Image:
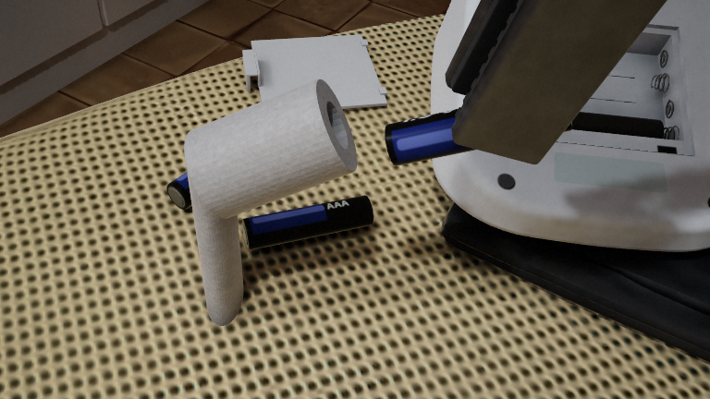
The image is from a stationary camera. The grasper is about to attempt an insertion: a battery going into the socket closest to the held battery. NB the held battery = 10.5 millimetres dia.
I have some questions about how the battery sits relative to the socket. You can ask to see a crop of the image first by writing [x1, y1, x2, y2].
[270, 20, 470, 220]
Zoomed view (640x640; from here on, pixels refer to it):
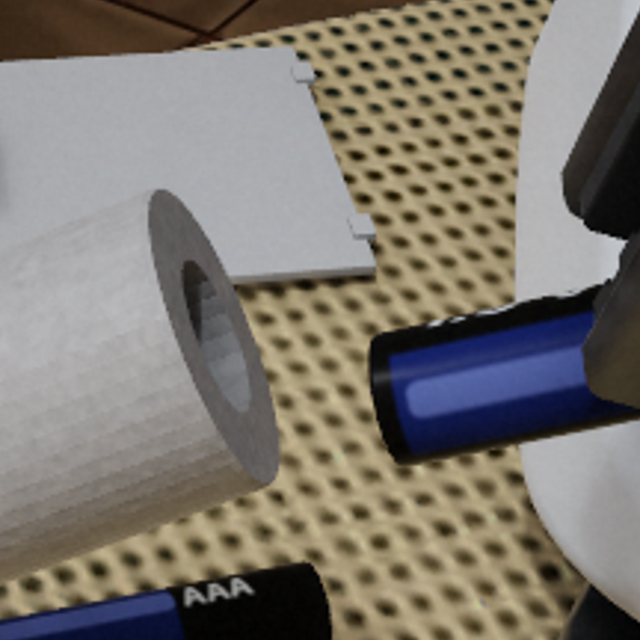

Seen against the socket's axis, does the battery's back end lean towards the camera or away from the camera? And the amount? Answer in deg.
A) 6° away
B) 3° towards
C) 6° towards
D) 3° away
B

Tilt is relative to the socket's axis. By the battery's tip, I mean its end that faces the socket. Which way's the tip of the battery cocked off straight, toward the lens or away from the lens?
Away

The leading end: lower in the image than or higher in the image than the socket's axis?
lower

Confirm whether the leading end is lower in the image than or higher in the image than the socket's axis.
lower

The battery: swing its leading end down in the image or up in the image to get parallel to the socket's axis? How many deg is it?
8° down

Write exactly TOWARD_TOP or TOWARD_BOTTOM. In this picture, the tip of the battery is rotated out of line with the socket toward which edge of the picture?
TOWARD_TOP

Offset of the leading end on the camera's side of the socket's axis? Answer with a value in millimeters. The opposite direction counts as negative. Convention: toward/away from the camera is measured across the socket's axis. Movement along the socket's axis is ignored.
-0.3
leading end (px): [382, 402]
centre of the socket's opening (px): [216, 336]
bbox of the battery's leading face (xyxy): [361, 335, 402, 469]
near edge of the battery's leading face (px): [368, 409]
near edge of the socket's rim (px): [197, 341]
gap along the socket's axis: 10.4 mm
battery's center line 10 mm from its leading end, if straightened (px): [504, 357]
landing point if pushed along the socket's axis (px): [260, 448]
